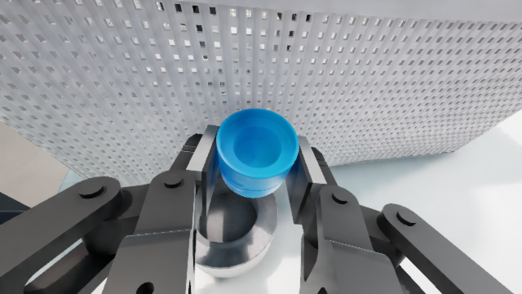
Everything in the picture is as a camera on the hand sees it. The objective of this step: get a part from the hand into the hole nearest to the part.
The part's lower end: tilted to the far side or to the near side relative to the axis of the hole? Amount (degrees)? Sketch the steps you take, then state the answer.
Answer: Lower end at [253, 166]
20 mm back along its center line: [257, 145]
If it were straight, that would be at [255, 140]
The difference has a component of 4.5 px to the near side
At about 1.79 px/mm, that's 4.5 / 1.79 = 2.5 mm
Its rear end leans asin(2.5 / 20) = 7° that way, so its lower end points to the far side
=> far side, 7 degrees
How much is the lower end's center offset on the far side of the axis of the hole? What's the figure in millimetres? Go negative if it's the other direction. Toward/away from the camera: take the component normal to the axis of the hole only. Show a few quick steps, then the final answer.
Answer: Lower end at [253, 166], hole at [226, 209]
Gap along the axis ≈ 22.1 mm
Pushed straight in, it lands at [252, 187]
Its miss has a component of 19.6 px to the far side
Scale that way ≈ 1.64 px/mm
Offset = 19.6 / 1.64 = 12.0 mm
=> 12.0
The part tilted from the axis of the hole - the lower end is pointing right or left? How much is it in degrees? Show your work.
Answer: Lower end at [253, 166]
20 mm back along its center line: [257, 145]
If it were straight, that would be at [255, 140]
The difference has a component of 1.8 px right
At about 2.34 px/mm, that's 1.8 / 2.34 = 0.8 mm
Its rear end leans asin(0.8 / 20) = 2° that way, so its lower end points left
=> left, 2 degrees
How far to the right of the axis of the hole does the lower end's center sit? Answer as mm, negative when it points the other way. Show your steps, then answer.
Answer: Lower end at [253, 166], hole at [226, 209]
Gap along the axis ≈ 22.1 mm
Pushed straight in, it lands at [252, 187]
Its miss has a component of 26.2 px right
Scale that way ≈ 1.78 px/mm
Offset = 26.2 / 1.78 = 14.7 mm
=> 14.7
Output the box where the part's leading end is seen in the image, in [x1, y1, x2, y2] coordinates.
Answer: [220, 139, 285, 198]
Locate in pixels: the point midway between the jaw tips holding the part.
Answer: [255, 153]
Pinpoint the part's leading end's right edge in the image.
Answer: [285, 166]
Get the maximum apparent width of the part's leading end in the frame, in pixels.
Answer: 65 px
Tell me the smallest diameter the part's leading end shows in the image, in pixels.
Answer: 59 px
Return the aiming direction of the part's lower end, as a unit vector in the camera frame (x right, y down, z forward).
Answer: [-0.12, 0.54, 0.84]
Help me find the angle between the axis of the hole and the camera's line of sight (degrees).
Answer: 23 degrees
